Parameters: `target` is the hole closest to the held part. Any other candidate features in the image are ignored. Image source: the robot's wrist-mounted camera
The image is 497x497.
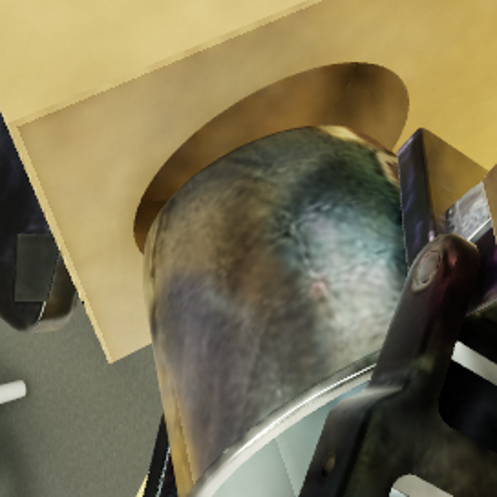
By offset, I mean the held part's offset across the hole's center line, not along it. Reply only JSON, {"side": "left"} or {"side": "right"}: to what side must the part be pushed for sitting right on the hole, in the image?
{"side": "right"}
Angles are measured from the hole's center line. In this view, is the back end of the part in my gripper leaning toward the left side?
Yes
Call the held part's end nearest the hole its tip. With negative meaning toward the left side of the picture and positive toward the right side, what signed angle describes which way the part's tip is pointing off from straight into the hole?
+3.5°
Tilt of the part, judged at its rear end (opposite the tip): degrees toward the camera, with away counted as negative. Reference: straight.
5.4°
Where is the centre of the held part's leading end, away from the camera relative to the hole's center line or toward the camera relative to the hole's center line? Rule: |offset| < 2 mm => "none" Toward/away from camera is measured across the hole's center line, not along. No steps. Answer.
none
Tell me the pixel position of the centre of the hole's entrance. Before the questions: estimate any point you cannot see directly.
x=277, y=174
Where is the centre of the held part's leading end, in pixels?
x=267, y=212
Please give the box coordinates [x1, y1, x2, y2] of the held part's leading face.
[142, 120, 383, 291]
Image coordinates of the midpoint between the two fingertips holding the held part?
x=322, y=272
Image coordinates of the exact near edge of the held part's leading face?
x=226, y=147
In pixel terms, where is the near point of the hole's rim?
x=236, y=102
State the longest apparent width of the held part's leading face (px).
263 px
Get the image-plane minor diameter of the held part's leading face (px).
136 px
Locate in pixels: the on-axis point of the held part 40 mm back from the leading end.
x=348, y=373
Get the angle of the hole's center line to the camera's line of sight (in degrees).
62.8°
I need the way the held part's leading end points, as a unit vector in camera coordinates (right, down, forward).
[-0.39, -0.70, 0.60]
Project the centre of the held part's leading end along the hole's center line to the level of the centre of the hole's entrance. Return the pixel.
x=254, y=191
